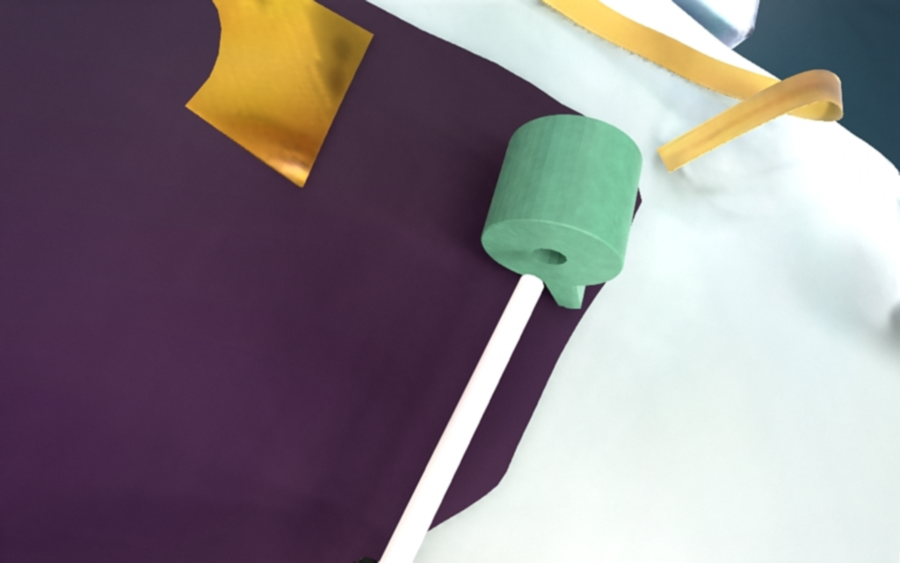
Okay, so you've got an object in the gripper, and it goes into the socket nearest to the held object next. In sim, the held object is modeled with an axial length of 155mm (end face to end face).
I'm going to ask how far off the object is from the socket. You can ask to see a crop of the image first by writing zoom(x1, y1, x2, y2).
zoom(480, 240, 620, 380)
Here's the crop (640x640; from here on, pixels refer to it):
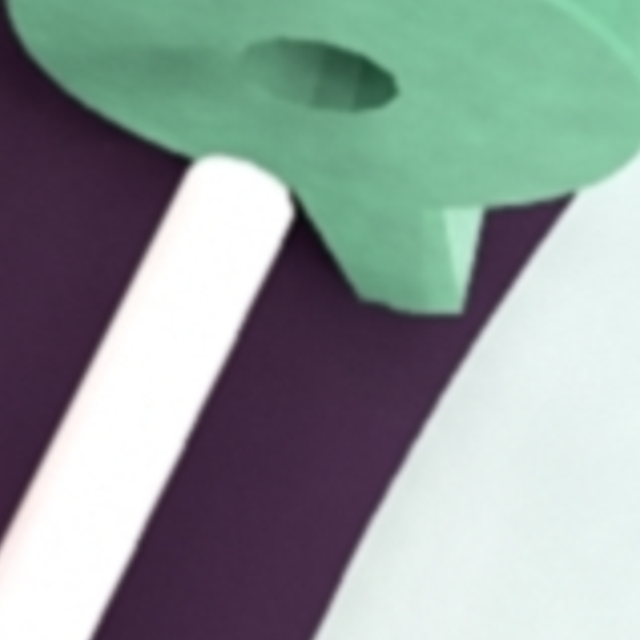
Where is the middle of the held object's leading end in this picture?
(245, 181)
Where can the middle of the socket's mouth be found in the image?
(317, 76)
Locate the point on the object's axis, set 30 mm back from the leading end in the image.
(75, 530)
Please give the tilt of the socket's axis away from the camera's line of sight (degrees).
65.8 deg
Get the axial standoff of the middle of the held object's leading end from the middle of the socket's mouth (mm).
10.0 mm
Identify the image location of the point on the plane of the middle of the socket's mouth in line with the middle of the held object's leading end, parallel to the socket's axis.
(275, 64)
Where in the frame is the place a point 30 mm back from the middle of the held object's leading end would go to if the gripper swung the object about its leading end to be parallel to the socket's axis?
(151, 560)
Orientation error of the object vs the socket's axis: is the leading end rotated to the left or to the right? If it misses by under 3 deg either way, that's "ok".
right
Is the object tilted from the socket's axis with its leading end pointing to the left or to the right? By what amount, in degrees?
right, 11.0 deg
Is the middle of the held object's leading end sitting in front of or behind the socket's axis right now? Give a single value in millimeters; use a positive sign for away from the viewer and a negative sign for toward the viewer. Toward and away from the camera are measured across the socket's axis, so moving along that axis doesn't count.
-0.4
